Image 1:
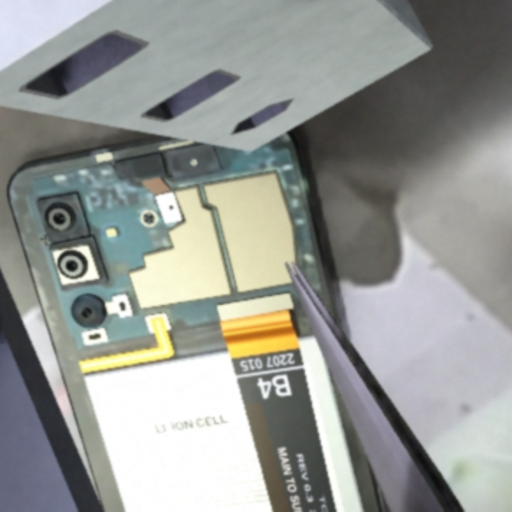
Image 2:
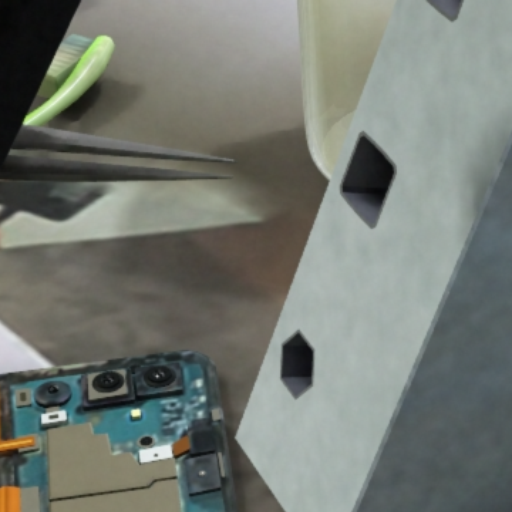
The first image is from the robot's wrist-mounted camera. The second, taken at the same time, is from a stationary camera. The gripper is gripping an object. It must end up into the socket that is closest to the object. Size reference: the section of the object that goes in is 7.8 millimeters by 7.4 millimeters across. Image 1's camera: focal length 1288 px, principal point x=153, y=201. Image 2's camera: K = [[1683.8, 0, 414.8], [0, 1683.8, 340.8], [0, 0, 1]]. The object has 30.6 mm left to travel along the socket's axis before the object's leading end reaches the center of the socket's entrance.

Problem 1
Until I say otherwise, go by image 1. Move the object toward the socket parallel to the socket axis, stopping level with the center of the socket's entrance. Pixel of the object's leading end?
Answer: x=199, y=89

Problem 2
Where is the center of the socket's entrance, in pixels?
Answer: x=191, y=96

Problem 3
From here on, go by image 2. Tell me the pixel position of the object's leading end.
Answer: x=234, y=169

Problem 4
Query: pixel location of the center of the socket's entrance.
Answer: x=367, y=179

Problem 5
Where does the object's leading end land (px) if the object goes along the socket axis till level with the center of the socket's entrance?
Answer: x=375, y=178

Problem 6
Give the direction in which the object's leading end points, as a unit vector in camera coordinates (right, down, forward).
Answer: [0.77, 0.00, 0.63]

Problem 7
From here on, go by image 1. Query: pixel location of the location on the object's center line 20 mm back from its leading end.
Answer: x=353, y=378

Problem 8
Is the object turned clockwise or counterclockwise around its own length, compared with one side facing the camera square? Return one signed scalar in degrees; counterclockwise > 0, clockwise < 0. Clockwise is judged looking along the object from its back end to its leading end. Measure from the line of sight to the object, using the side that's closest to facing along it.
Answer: 18

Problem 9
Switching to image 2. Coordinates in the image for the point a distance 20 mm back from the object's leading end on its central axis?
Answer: x=135, y=161

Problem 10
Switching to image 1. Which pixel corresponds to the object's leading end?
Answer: x=288, y=262

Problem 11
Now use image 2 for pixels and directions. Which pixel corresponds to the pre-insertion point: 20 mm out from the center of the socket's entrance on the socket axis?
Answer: x=277, y=174

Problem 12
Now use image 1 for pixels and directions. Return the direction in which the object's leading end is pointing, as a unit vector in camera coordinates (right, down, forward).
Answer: [-0.46, -0.86, 0.21]

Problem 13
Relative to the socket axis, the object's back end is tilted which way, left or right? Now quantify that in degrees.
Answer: 1 deg right

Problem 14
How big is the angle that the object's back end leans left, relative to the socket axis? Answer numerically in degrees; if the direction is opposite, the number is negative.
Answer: -1

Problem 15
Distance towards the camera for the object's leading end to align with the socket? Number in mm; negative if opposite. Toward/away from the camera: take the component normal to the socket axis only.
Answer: -2

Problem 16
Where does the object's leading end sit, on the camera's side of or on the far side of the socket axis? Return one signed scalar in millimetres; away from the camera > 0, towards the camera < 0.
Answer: -2

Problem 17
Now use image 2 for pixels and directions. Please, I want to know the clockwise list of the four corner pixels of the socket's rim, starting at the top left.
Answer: x=362, y=132, x=396, y=168, x=372, y=227, x=340, y=190

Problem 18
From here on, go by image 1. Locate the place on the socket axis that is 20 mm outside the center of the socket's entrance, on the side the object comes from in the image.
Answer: x=248, y=207

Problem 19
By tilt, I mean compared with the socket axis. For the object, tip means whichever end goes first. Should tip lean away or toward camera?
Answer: toward

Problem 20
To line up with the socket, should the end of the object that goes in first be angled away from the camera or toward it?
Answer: toward

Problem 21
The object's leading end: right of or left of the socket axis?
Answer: Right

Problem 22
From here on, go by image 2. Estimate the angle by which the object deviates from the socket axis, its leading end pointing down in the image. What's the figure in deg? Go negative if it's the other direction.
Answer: 1
